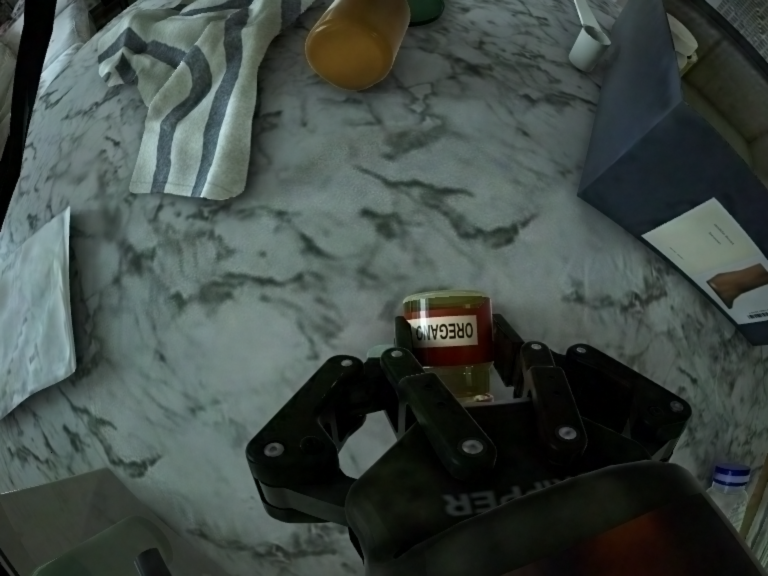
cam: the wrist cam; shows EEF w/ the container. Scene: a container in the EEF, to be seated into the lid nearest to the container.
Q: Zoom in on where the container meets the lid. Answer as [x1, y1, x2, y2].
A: [360, 270, 540, 450]
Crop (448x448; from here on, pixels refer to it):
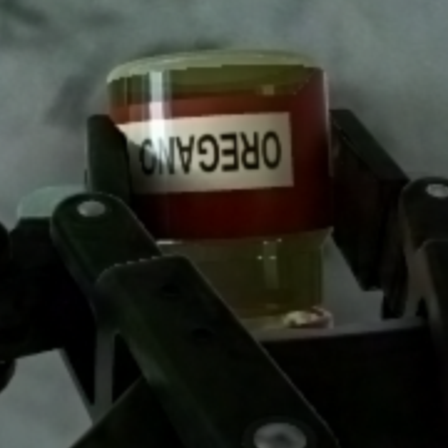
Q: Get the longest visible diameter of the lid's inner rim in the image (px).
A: 199 px
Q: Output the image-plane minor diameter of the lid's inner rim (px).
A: 29 px
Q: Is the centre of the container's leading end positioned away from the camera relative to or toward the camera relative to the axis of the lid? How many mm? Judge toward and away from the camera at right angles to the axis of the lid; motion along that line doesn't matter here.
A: Can't tell exactly from this view: somewhere between 11.0 mm toward and 4.0 mm away. A closer look or another angle would help.
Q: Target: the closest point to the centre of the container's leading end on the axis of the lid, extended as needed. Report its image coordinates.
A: (224, 302)
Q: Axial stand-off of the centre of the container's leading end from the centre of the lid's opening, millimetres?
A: 3.1 mm
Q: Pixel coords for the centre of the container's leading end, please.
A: (224, 303)
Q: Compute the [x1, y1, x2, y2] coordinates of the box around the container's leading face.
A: [125, 289, 324, 321]
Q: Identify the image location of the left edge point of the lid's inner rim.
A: (125, 320)
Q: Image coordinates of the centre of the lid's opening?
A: (224, 317)
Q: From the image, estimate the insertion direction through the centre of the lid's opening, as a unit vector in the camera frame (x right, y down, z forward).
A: [0.02, 0.98, -0.18]
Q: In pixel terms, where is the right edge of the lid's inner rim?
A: (324, 312)
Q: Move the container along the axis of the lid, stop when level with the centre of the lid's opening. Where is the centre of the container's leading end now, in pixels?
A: (225, 319)
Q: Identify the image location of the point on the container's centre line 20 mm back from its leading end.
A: (221, 205)
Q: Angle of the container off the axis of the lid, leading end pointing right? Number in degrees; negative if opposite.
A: 0.5
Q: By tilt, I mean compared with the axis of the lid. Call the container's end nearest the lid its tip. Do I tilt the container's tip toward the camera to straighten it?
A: Yes.
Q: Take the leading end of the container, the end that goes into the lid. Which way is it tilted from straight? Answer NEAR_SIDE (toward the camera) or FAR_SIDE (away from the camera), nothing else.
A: FAR_SIDE
